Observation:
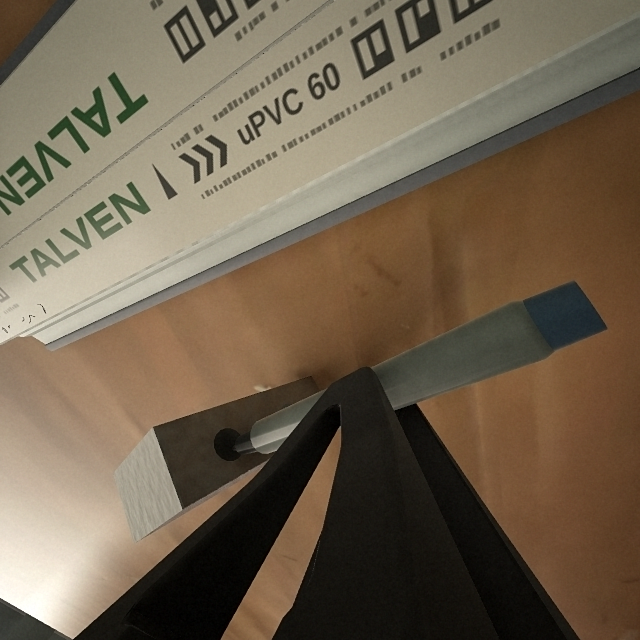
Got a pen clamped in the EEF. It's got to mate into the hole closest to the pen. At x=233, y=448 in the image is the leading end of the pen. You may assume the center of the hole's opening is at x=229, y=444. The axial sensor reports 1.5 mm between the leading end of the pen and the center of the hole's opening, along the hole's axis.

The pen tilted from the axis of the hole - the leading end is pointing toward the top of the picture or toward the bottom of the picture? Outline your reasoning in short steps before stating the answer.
Leading end at x=233, y=448
50 mm back along its center line: x=307, y=418
If it were straight, that would be at x=301, y=395
The difference has a component of 21.5 px toward the bottom of the picture
At about 2.85 px/mm, that's 21.5 / 2.85 = 7.5 mm
Its tail end leans asin(7.5 / 50) = 9° that way, so its leading end points toward the top of the picture
Answer: Up
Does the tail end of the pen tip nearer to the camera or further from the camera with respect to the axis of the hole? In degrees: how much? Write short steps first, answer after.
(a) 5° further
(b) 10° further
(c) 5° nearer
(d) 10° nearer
Leading end at x=233, y=448
50 mm back along its center line: x=307, y=418
If it were straight, that would be at x=301, y=395
The difference has a component of 8.0 px nearer to the camera
At about 1.93 px/mm, that's 8.0 / 1.93 = 4.1 mm
Its tail end leans asin(4.1 / 50) = 5° that way, so its leading end points further from the camera
Answer: c
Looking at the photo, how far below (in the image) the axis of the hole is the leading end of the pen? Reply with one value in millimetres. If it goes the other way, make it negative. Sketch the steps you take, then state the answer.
Leading end at x=233, y=448, hole at x=229, y=444
Gap along the axis ≈ 1.5 mm
Pushed straight in, it lands at x=232, y=449
Its miss has a component of 6.2 px toward the bottom of the picture
Scale that way ≈ 2.26 px/mm
Offset = 6.2 / 2.26 = 2.7 mm
Answer: 2.7
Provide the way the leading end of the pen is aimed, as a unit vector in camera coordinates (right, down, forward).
[-0.68, 0.45, 0.58]
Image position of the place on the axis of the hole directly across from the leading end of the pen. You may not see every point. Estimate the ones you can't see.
x=230, y=442
